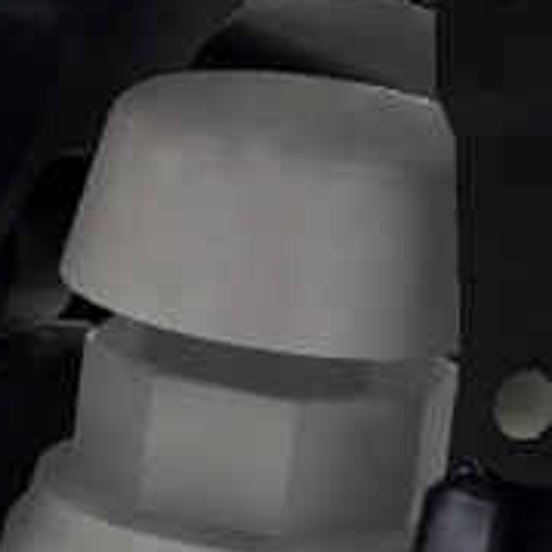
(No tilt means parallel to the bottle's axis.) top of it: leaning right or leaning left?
right

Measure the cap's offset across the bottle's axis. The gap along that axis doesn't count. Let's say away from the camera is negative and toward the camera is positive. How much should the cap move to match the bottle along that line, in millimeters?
-2.4 mm

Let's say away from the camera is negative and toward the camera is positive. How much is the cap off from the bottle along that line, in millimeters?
+2.4 mm
